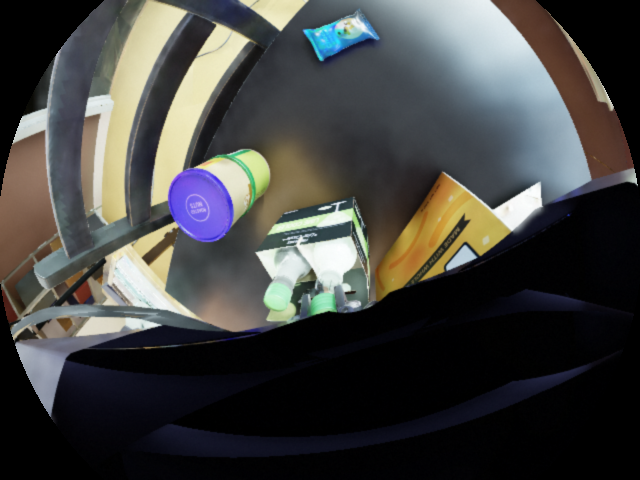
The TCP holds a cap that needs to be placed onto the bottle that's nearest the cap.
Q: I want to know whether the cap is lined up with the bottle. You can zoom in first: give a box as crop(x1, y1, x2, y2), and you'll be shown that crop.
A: crop(280, 240, 380, 340)
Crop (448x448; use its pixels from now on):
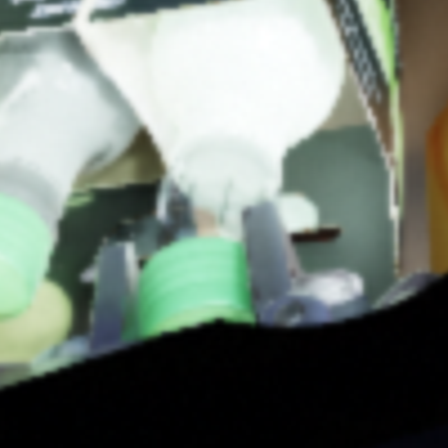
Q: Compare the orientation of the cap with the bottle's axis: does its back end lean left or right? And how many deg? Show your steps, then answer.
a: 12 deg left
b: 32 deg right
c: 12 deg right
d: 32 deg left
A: Leading end at (203, 278)
10 mm back along its center line: (207, 316)
If it were straight, that would be at (195, 316)
The difference has a component of 11.3 px right
At about 5.29 px/mm, that's 11.3 / 5.29 = 2.1 mm
Its back end leans asin(2.1 / 10) = 12° that way, so its leading end points left
=> c
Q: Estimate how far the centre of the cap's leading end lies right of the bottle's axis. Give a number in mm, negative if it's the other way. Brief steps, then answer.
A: Leading end at (203, 278), bottle at (208, 258)
Gap along the axis ≈ 3.0 mm
Pushed straight on, it lands at (206, 268)
Its miss has a component of 0.1 px left
Scale that way ≈ 5.06 px/mm
Offset = 0.1 / 5.06 = 0.0 mm
=> 0.0
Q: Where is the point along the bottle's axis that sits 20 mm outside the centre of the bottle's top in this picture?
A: (191, 335)
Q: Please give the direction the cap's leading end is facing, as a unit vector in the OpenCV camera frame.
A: [-0.05, -0.52, 0.86]
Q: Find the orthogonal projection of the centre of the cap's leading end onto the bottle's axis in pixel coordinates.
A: (205, 269)
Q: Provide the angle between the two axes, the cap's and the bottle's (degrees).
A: 12 deg
